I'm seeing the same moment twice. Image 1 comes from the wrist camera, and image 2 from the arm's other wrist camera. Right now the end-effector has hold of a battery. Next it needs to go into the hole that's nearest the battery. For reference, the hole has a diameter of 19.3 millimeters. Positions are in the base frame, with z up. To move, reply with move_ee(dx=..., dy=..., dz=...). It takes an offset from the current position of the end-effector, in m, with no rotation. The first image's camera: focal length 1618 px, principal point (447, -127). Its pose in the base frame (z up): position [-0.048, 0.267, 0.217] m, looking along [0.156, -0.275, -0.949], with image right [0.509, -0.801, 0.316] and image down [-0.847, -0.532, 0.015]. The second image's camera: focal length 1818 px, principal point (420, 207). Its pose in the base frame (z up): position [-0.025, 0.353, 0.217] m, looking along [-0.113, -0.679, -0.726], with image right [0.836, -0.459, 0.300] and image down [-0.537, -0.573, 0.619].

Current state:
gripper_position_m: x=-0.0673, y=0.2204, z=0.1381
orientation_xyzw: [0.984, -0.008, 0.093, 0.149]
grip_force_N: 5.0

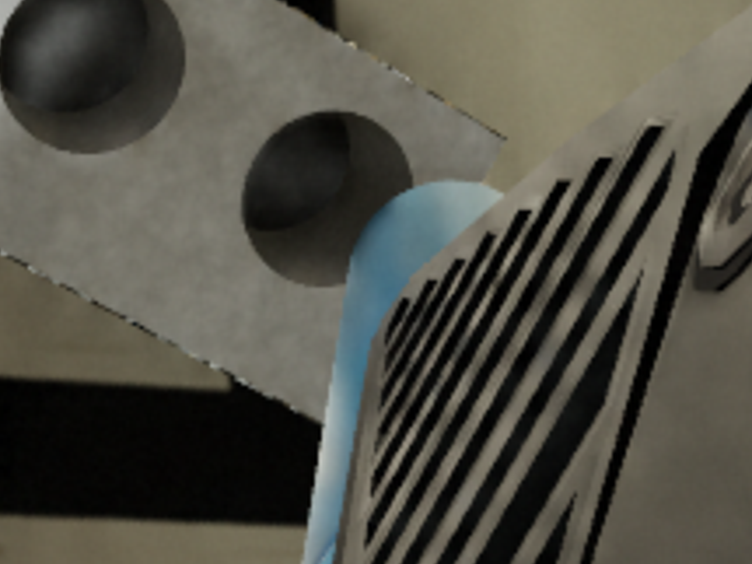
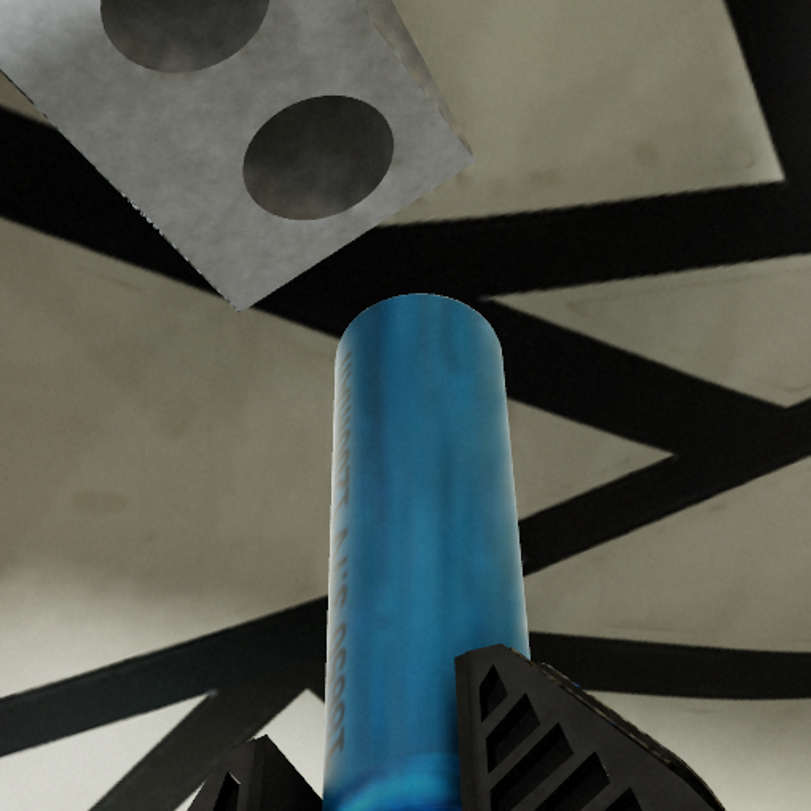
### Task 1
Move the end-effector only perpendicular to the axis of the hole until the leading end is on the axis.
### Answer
move_ee(dx=-0.0011, dy=0.0019, dz=0.0000)

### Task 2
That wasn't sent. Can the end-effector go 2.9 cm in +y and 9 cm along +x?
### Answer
move_ee(dx=0.0900, dy=0.0290, dz=0.0000)

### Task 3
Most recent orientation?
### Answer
[0.984, -0.008, 0.093, 0.149]
